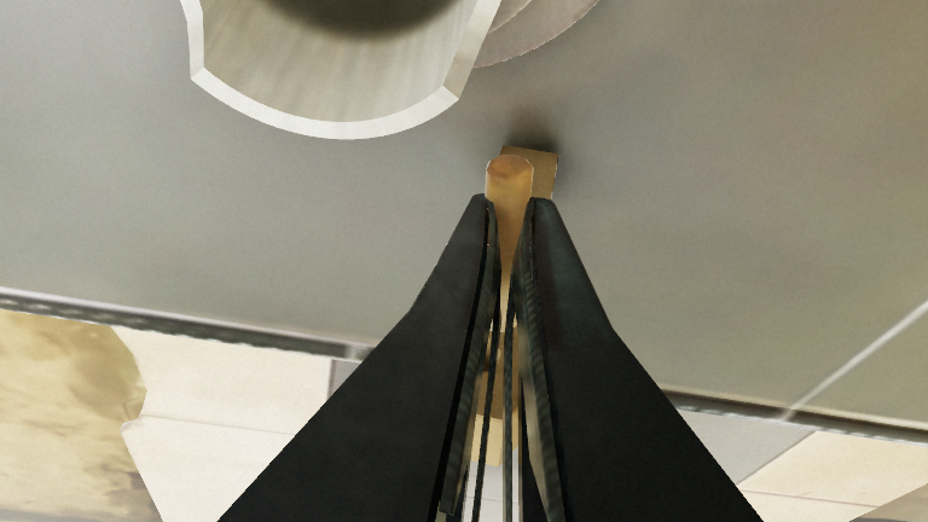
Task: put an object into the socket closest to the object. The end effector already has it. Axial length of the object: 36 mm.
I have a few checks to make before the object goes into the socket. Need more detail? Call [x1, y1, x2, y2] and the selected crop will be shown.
[430, 190, 670, 430]
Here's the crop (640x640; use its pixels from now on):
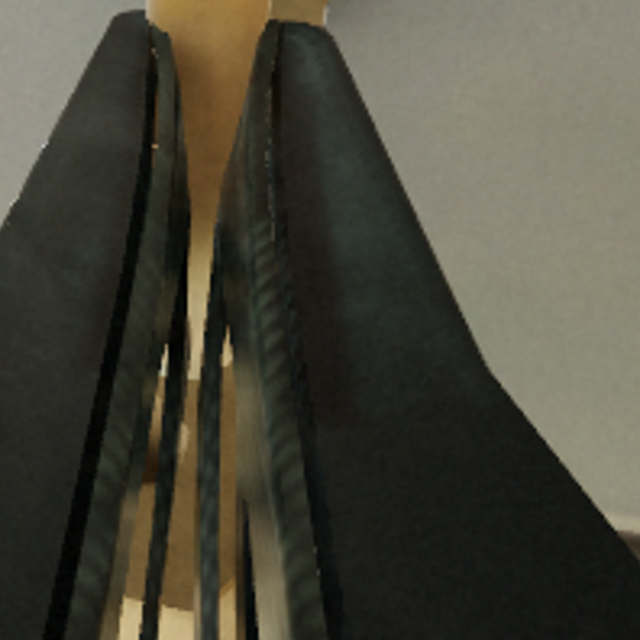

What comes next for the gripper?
Swing the object's back end 5° closer to the camera, pivoting on its leading end. Shift the object 3.5 mm left and 2.7 mm farther from the camera. Then push it straight in.

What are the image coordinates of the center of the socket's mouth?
(130, 436)

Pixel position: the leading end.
(183, 348)

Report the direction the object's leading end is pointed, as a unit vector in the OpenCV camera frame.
[-0.01, 0.72, 0.69]

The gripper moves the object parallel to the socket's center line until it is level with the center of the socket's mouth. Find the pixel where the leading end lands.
(172, 468)

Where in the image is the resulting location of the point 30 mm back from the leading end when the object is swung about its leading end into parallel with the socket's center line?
(213, 49)

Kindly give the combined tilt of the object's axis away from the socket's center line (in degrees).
5°
